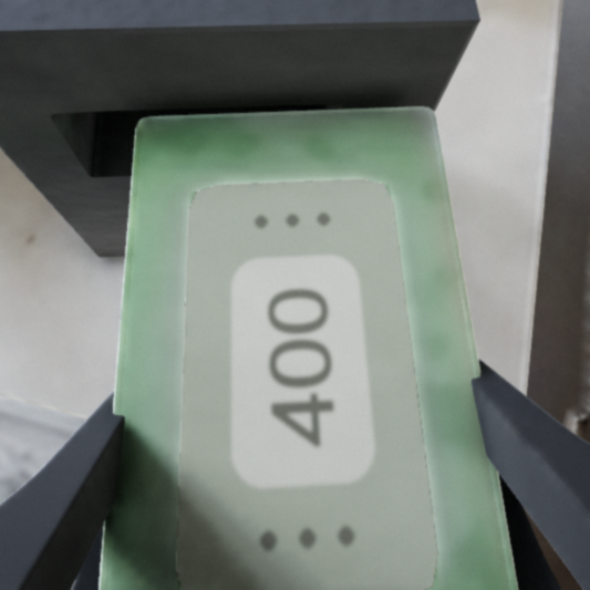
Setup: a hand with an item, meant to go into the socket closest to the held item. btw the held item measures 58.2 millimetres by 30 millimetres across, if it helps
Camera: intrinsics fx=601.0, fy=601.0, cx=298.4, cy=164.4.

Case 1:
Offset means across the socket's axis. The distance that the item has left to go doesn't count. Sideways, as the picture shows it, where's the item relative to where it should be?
Too far right
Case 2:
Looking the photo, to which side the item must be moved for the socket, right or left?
Left
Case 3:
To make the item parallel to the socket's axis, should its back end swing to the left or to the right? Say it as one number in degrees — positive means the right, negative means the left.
+1
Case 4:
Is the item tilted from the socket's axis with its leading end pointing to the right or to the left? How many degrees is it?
right, 1°
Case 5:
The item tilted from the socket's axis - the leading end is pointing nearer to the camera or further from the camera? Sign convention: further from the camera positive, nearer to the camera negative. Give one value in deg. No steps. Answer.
+1
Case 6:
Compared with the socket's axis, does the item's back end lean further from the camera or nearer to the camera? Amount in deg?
nearer, 1°
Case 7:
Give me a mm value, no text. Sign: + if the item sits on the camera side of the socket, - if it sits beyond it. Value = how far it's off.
7.4
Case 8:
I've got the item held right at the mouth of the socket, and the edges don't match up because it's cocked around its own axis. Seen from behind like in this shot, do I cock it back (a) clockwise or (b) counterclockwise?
a
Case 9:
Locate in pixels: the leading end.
(287, 144)
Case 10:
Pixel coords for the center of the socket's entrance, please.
(206, 143)
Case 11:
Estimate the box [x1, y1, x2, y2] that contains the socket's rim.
[47, 103, 346, 177]
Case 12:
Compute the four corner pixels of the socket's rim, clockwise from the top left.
(47, 113), (346, 103), (331, 168), (90, 177)
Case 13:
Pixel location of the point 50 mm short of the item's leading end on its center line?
(298, 391)
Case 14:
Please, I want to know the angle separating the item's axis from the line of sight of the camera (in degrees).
62°
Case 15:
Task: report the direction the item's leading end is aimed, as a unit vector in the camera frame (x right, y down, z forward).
[-0.05, -0.90, 0.44]
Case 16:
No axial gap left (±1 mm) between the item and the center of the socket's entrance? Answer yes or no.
no
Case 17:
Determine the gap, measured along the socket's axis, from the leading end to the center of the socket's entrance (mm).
4.4 mm
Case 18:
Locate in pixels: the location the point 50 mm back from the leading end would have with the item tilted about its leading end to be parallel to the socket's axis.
(302, 391)
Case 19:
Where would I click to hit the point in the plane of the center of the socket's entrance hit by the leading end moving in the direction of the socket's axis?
(286, 126)
